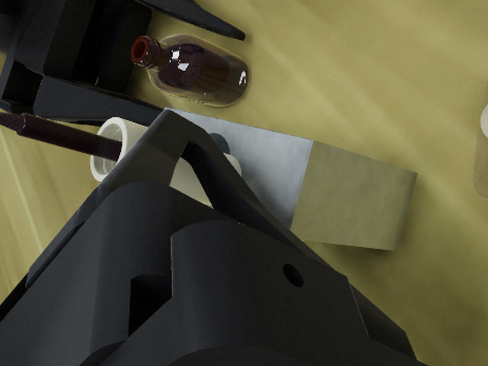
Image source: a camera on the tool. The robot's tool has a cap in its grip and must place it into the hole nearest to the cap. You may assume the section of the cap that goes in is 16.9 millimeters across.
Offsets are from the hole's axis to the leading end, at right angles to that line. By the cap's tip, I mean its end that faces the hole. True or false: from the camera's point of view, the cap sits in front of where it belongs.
True
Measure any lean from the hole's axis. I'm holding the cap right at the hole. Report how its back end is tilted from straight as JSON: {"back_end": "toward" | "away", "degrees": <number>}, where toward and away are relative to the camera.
{"back_end": "away", "degrees": 4}
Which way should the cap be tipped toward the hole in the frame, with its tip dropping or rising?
rising
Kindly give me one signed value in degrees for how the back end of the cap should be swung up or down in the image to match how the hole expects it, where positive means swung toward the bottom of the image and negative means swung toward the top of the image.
+3°
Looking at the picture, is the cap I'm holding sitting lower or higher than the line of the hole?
lower
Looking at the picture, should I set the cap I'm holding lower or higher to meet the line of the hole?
higher
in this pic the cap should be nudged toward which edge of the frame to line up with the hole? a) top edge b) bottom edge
a
